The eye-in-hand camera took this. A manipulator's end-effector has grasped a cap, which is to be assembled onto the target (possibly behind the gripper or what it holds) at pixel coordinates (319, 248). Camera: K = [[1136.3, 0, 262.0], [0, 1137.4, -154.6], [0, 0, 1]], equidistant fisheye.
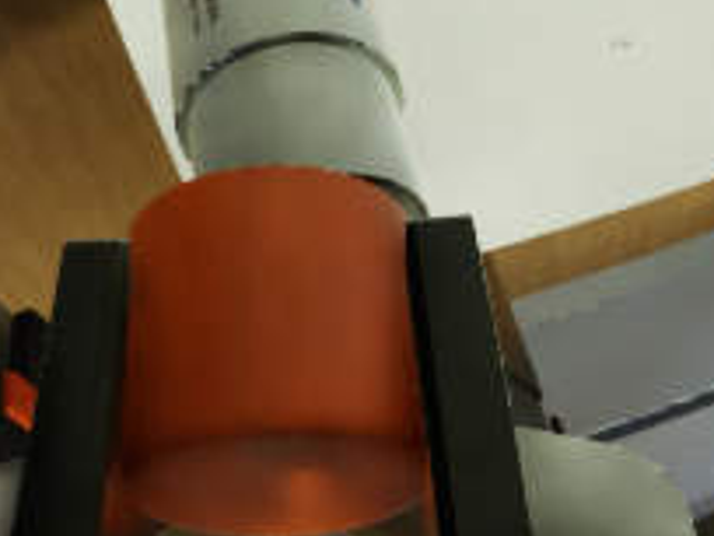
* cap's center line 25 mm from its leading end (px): (280, 490)
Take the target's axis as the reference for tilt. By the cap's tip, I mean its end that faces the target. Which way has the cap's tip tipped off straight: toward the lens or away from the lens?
Toward the lens, by 4°.
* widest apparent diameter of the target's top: 230 px
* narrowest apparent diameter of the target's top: 135 px
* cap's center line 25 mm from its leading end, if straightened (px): (313, 478)
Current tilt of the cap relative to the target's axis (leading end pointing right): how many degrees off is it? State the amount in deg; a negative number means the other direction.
+7
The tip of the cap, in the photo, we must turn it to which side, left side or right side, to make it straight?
left
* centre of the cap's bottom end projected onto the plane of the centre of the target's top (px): (263, 207)
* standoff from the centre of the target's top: 5.3 mm
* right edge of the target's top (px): (432, 224)
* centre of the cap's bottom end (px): (270, 248)
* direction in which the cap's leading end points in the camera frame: [-0.03, -0.59, 0.80]
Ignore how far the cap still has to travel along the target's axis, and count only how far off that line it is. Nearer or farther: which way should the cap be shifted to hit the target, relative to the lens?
Farther
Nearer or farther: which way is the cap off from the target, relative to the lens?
Nearer
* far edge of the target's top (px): (330, 310)
